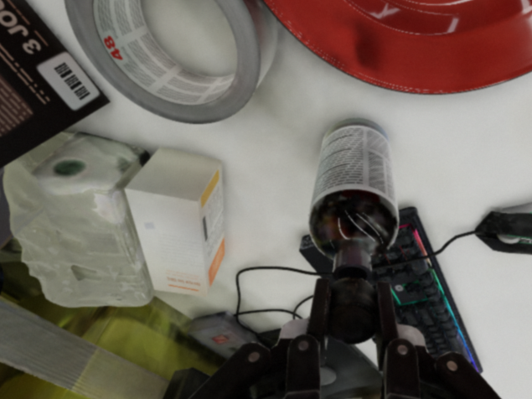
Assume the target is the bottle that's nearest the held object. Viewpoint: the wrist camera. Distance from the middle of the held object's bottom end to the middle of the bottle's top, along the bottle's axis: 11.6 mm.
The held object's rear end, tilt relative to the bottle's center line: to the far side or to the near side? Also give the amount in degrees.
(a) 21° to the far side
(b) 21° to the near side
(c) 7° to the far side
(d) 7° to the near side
b
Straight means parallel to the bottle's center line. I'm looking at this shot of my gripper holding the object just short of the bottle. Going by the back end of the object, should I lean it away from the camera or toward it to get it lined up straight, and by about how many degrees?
Away from the camera, 21°
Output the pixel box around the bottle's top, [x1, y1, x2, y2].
[332, 263, 372, 286]
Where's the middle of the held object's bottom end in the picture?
x=351, y=297
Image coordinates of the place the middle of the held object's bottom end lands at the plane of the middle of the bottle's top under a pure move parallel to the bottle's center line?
x=352, y=279
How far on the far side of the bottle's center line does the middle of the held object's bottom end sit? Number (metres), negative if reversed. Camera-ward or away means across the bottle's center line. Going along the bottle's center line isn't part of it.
0.0035
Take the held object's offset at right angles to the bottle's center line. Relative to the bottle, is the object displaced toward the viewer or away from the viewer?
Away from the viewer
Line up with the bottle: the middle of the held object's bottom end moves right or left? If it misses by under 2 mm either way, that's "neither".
neither
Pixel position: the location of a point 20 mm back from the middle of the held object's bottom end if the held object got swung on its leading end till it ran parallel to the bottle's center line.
x=350, y=334
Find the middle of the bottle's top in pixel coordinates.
x=352, y=275
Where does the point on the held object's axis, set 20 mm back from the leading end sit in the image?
x=351, y=324
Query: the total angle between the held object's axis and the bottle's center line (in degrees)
21°
